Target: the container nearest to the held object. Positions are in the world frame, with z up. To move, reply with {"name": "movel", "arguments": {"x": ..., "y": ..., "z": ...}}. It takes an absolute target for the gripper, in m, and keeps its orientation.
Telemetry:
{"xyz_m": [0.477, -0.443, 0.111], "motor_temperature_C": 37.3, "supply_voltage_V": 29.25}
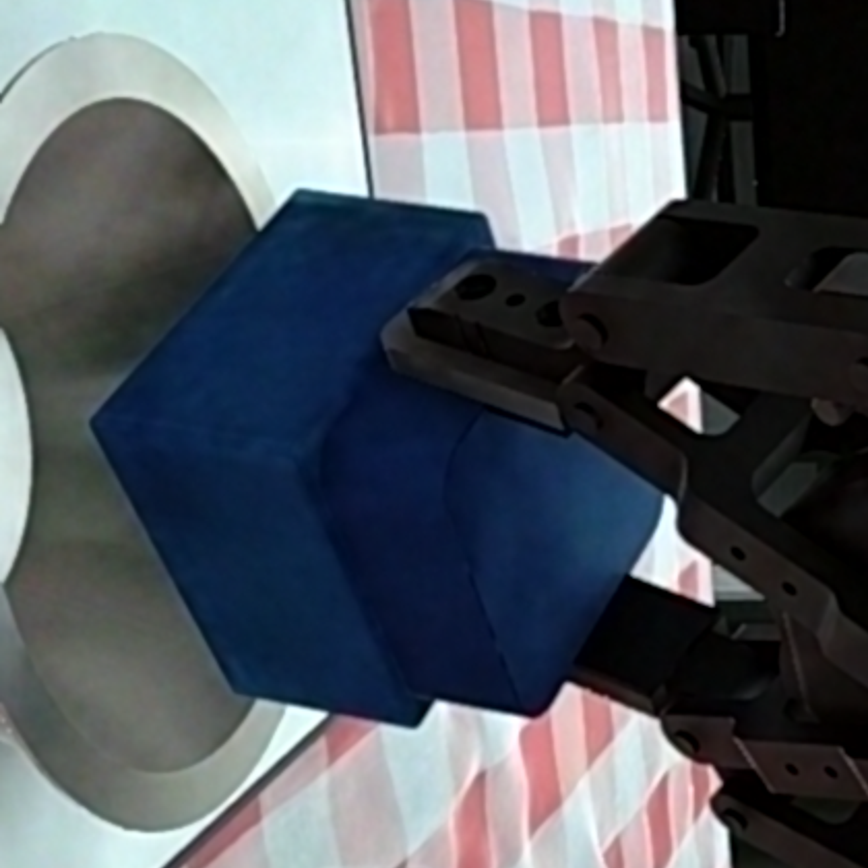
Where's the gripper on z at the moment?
0.111
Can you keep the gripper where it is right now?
{"name": "movel", "arguments": {"x": 0.477, "y": -0.443, "z": 0.111}}
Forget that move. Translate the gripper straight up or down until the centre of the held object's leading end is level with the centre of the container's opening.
{"name": "movel", "arguments": {"x": 0.477, "y": -0.443, "z": 0.094}}
